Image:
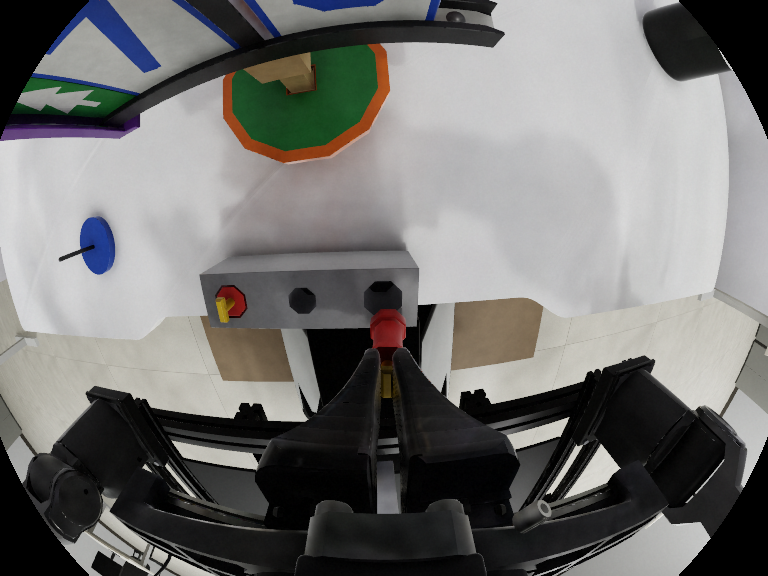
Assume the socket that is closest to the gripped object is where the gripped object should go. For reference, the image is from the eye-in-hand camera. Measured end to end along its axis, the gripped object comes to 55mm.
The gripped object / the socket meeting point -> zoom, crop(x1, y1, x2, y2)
crop(310, 240, 490, 420)
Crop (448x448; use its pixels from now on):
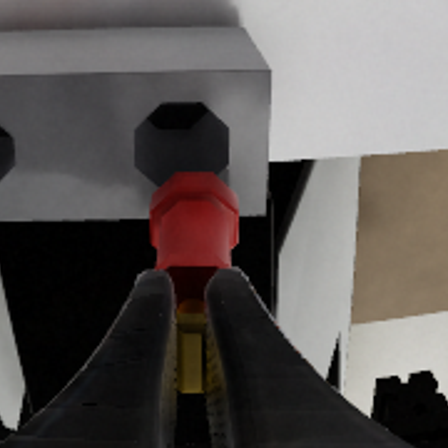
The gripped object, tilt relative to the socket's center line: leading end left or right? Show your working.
Leading end at [194, 208]
50 mm back along its center line: [192, 345]
If it were straight, that would be at [216, 346]
The difference has a component of 23.3 px left
At about 6.09 px/mm, that's 23.3 / 6.09 = 3.8 mm
Its back end leans asin(3.8 / 50) = 4° that way, so its leading end points right
Answer: right
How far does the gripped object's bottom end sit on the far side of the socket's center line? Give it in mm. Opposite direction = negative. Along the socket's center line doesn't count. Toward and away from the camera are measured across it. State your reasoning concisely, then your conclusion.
Leading end at [194, 208], socket at [181, 147]
Gap along the axis ≈ 5.2 mm
Pushed straight in, it lands at [192, 198]
Its miss has a component of 51.6 px away from the camera
Scale that way ≈ 3.96 px/mm
Offset = 51.6 / 3.96 = 13.0 mm
Answer: 13.0
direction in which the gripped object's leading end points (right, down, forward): [0.02, -0.34, 0.94]
